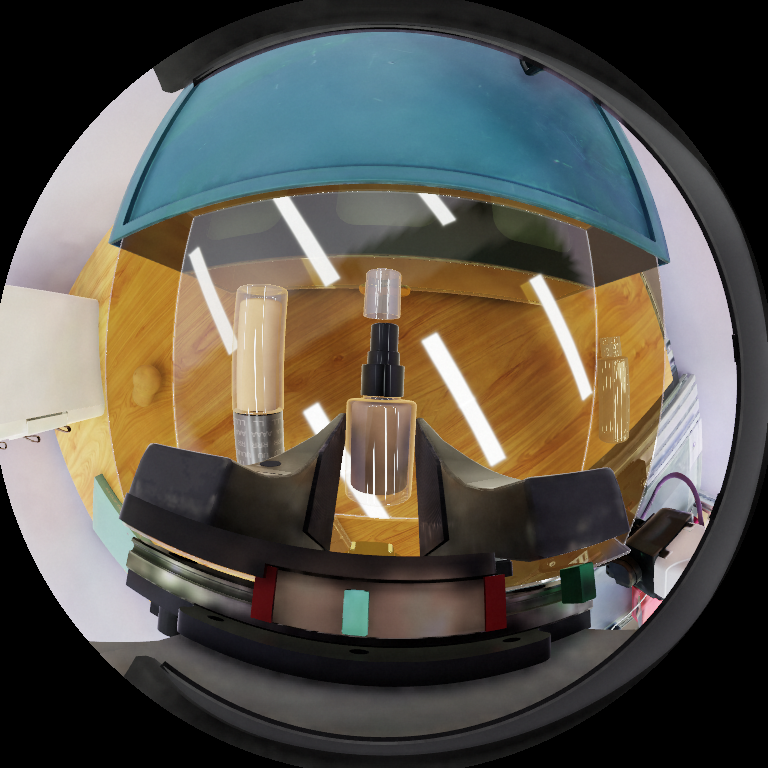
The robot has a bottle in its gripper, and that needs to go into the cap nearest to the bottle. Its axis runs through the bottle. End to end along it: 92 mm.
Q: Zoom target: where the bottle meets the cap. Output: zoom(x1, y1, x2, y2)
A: zoom(310, 310, 450, 450)
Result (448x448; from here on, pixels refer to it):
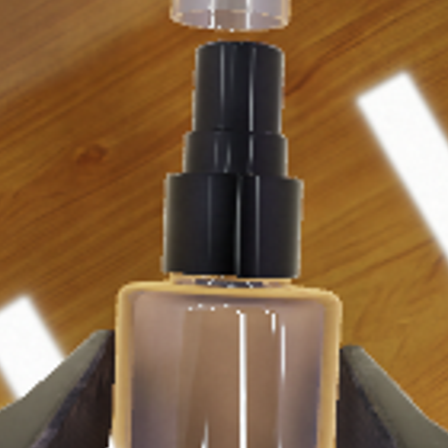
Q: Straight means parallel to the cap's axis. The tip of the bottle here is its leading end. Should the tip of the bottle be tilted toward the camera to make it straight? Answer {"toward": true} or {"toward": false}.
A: {"toward": true}
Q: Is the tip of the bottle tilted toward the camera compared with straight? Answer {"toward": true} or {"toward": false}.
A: {"toward": false}
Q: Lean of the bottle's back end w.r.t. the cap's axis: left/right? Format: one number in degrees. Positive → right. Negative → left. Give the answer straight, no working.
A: 0.0
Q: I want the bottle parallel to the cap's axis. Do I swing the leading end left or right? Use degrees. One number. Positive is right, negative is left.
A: 0.0
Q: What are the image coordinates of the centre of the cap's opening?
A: (229, 20)
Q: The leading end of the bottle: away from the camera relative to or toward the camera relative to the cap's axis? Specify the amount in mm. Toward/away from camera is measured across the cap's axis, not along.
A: Unclear from this view: probably between 2.0 mm toward and 11.0 mm away. I'd look again from closer, or from another side.
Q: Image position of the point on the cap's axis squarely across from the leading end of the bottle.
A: (228, 46)
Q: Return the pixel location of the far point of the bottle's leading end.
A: (239, 58)
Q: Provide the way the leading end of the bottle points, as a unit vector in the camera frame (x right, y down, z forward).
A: [0.04, -1.00, 0.00]
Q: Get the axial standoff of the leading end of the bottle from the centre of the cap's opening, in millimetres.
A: 4.4 mm
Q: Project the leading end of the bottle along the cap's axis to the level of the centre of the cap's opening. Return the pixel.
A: (241, 23)
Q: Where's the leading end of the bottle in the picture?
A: (239, 49)
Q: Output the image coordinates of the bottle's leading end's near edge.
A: (240, 39)
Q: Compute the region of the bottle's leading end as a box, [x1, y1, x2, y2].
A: [195, 39, 284, 58]
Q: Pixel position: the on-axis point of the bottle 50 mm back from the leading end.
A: (227, 349)
